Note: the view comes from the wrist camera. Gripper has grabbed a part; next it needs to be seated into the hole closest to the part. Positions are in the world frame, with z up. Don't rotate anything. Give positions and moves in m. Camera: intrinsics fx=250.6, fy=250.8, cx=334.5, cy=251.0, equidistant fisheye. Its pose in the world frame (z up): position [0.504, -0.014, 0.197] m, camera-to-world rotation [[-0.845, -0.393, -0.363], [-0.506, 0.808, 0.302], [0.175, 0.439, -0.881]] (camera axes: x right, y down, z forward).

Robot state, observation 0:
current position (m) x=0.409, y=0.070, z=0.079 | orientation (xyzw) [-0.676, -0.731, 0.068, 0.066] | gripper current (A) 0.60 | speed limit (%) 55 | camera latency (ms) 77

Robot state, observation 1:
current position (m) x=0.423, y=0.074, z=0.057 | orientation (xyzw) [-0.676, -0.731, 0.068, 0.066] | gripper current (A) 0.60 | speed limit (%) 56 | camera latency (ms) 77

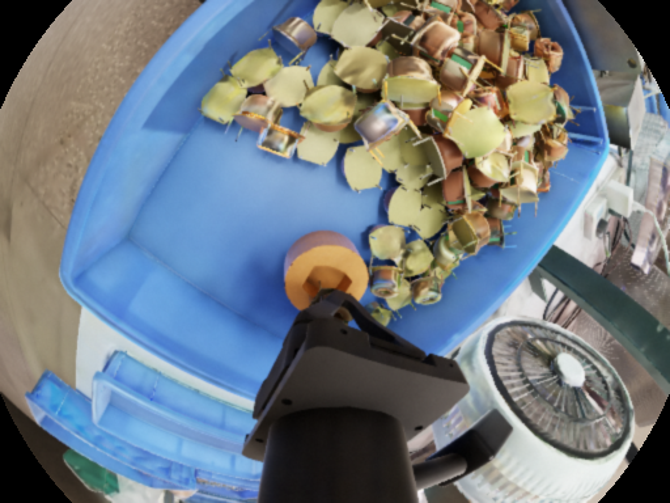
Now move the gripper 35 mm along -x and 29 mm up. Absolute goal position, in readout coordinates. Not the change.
x=0.388, y=0.074, z=0.086
